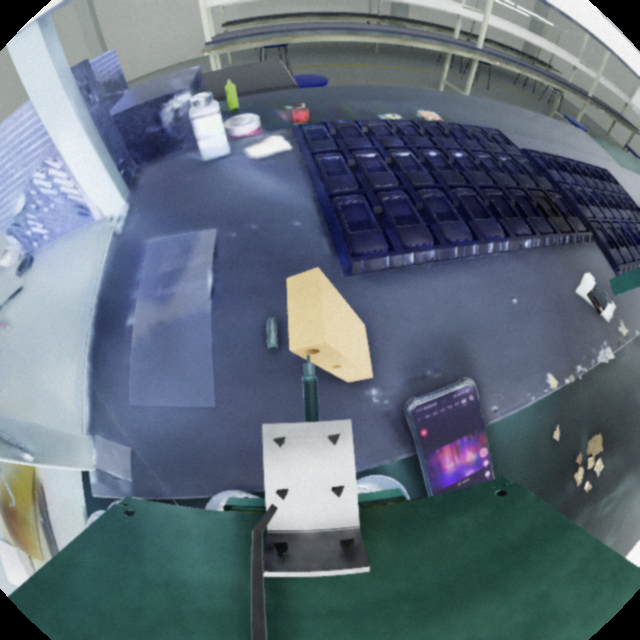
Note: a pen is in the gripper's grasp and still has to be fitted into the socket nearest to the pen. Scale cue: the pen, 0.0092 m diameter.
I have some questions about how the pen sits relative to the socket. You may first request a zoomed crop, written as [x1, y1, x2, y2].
[260, 340, 360, 440]
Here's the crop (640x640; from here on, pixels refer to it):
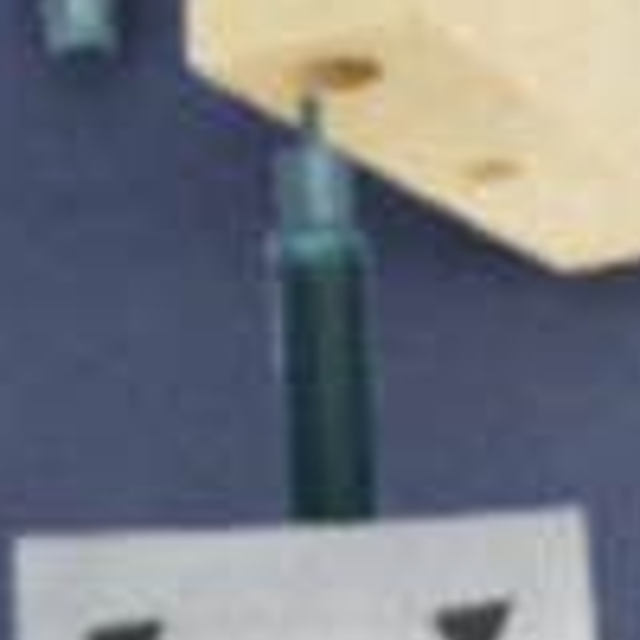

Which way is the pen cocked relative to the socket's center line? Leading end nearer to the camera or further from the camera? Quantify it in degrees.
Nearer, 14°
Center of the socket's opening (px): (333, 74)
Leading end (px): (308, 93)
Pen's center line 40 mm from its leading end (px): (333, 494)
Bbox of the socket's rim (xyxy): [284, 57, 383, 91]
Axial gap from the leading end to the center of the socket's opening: 2.8 mm
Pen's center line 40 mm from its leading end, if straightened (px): (340, 494)
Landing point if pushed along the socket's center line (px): (306, 66)
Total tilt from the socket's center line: 14°
